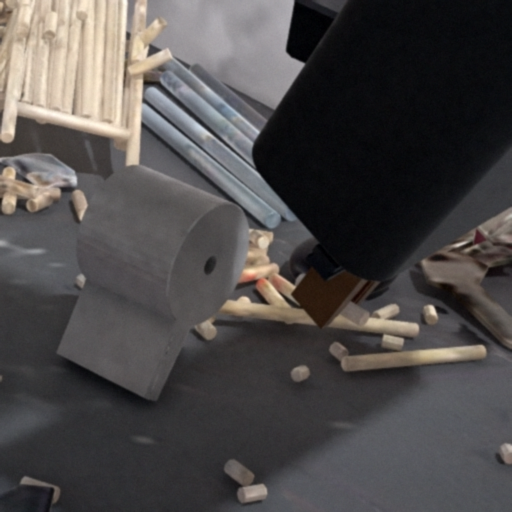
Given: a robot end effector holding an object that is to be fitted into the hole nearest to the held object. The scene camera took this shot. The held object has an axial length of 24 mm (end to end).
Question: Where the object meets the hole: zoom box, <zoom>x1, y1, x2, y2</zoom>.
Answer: <zoom>180, 150, 450, 420</zoom>
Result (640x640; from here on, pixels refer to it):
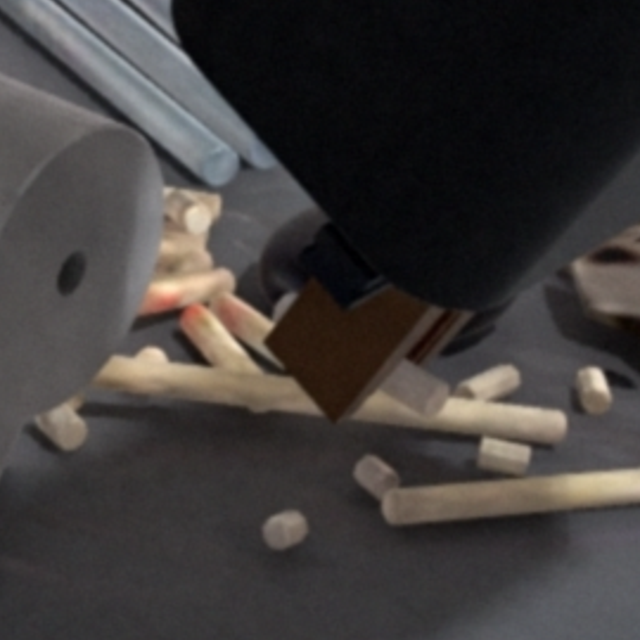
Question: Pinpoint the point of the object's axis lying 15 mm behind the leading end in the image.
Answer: (381, 367)
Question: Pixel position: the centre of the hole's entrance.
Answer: (71, 273)
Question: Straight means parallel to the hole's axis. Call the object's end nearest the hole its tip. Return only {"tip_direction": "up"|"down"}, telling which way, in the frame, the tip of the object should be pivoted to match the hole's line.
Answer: {"tip_direction": "down"}
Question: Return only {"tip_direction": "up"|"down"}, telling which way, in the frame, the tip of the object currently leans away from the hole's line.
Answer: {"tip_direction": "up"}
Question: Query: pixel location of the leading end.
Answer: (283, 308)
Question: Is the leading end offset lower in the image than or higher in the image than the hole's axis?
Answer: higher
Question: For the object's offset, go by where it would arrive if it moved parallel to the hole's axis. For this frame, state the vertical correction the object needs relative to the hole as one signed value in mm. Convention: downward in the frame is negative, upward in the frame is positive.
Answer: -6.5 mm
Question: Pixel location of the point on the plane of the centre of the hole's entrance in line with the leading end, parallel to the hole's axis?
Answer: (93, 226)
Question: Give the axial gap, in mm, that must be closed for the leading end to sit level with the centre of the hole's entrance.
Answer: 29.1 mm
